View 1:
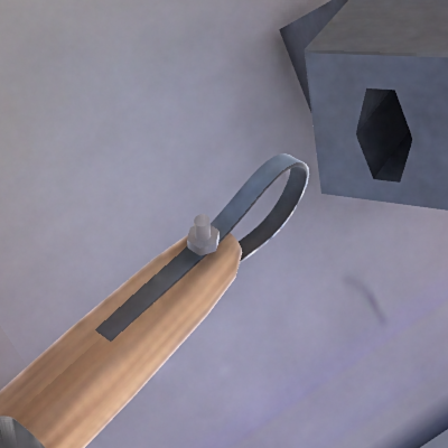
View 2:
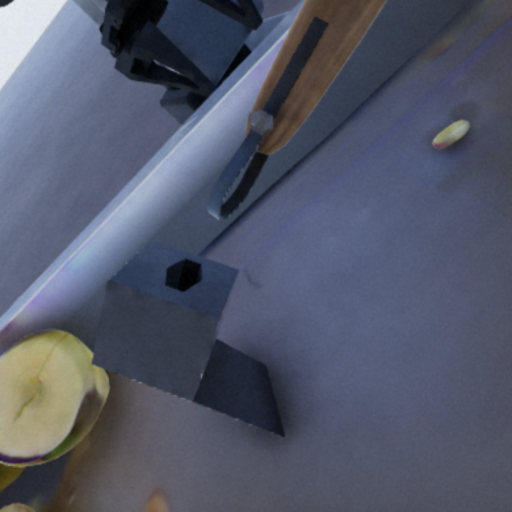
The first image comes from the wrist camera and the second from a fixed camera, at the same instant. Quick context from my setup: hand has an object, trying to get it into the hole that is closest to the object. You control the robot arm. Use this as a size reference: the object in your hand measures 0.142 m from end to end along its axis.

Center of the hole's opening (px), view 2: (184, 273)
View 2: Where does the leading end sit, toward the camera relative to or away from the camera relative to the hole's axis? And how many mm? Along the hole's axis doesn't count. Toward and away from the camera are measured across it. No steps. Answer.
Toward, 8 mm
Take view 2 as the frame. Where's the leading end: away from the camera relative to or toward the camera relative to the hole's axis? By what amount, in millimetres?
Toward, 8 mm
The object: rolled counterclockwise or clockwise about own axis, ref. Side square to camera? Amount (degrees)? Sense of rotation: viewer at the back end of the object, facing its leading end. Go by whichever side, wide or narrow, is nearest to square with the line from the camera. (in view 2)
Clockwise, 19°
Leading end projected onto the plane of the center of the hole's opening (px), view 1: (354, 104)
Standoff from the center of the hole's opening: 26 mm
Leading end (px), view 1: (301, 170)
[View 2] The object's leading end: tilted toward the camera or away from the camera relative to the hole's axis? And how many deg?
Toward, 5°
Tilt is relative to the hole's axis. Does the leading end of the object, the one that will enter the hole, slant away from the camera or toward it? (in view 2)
toward
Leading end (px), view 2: (216, 217)
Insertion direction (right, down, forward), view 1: [0.59, -0.66, 0.47]
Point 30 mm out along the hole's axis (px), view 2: (206, 191)
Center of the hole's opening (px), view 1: (383, 136)
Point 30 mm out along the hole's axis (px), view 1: (323, 216)
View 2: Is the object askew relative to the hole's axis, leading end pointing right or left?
Left
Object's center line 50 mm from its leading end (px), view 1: (136, 329)
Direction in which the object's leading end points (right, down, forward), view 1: [0.71, -0.67, 0.23]
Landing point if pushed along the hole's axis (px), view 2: (195, 289)
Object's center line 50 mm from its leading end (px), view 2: (309, 60)
